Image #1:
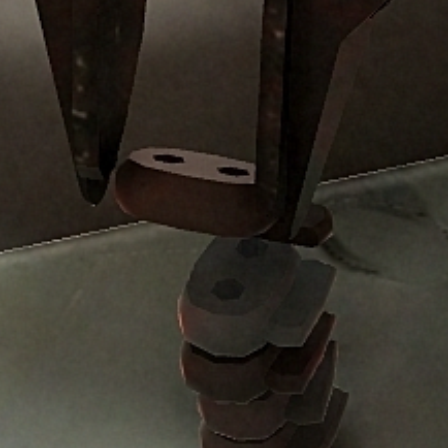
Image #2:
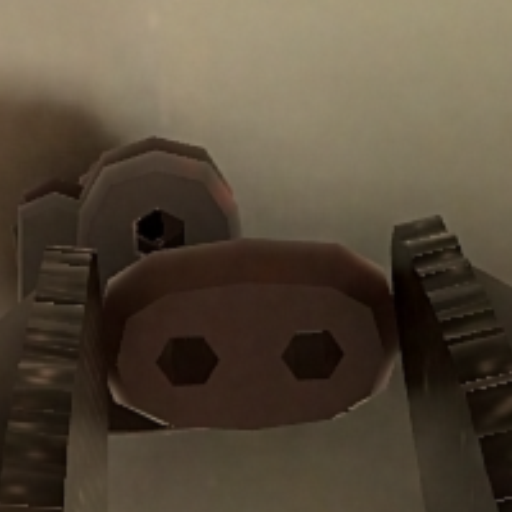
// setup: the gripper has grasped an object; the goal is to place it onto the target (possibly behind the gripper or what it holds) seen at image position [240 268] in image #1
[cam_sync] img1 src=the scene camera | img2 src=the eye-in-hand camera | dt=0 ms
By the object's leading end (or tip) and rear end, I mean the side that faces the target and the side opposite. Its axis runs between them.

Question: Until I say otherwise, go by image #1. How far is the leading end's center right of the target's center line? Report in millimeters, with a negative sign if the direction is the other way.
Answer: -5.5

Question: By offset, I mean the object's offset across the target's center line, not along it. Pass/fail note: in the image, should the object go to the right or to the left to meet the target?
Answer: To the right

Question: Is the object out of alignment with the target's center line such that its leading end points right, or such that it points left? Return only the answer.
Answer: Left

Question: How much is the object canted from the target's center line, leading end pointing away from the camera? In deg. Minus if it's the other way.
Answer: -22

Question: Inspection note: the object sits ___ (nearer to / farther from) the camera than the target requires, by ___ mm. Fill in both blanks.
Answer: Farther from, 3.6 mm
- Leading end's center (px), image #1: (195, 217)
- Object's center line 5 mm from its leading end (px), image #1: (199, 181)
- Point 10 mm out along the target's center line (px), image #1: (237, 208)
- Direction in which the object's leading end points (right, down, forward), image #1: [-0.11, 0.95, 0.31]
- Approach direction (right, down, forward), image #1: [0.01, 0.77, 0.64]
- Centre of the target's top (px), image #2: (161, 295)
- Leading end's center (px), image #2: (246, 312)
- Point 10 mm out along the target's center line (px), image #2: (157, 303)
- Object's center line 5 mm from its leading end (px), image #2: (248, 343)
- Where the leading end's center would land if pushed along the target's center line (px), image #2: (244, 307)
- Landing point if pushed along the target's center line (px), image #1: (197, 252)
